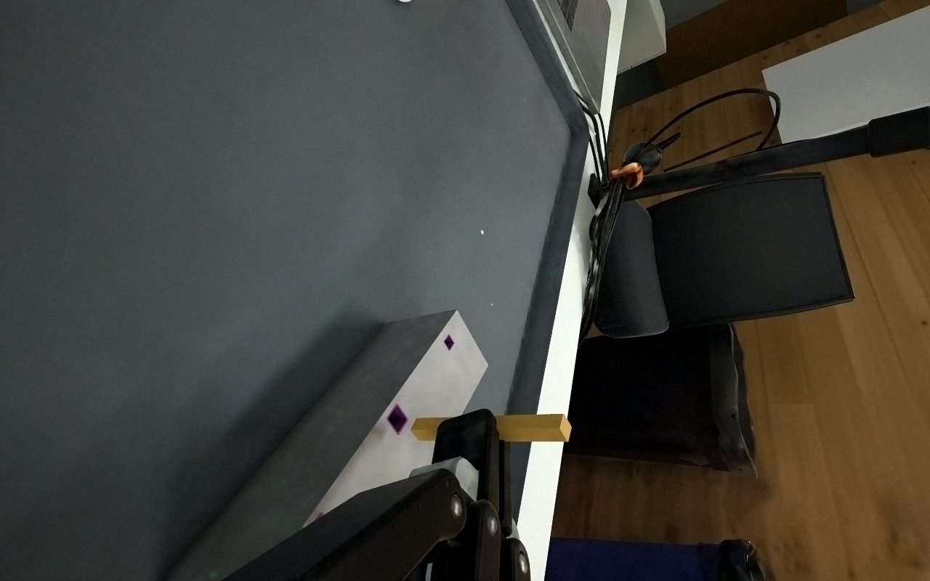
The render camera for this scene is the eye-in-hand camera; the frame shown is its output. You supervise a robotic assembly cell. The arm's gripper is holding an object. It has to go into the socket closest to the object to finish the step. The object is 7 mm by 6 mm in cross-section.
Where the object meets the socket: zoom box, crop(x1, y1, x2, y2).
crop(350, 380, 450, 480)
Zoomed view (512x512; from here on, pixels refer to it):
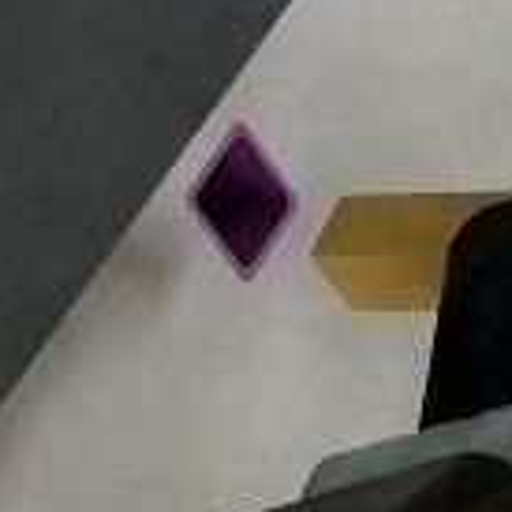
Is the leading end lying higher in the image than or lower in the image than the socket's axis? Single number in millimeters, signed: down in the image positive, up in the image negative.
4.1
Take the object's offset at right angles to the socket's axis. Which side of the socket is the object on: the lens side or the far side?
the lens side
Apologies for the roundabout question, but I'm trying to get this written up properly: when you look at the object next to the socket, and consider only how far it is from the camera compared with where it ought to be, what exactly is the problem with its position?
It's too close to the camera
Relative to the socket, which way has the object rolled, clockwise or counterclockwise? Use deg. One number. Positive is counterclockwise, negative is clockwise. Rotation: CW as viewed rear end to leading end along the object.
5
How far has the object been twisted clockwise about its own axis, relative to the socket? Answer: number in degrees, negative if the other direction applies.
-5
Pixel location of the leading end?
(349, 253)
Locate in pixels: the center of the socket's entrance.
(243, 200)
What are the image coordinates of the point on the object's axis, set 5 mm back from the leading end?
(398, 252)
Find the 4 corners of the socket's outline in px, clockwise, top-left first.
(240, 129), (292, 203), (246, 273), (192, 198)
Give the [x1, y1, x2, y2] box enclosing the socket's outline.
[192, 129, 292, 273]
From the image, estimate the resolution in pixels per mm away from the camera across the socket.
8.8
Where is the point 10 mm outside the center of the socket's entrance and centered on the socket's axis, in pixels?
(334, 199)
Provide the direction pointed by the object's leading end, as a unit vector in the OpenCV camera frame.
[-0.80, 0.18, 0.57]
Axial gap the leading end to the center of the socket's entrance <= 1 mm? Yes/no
no
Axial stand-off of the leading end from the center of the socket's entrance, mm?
13.1 mm
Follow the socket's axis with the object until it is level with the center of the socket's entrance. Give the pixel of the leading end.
(227, 253)
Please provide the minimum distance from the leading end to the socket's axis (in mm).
4.4
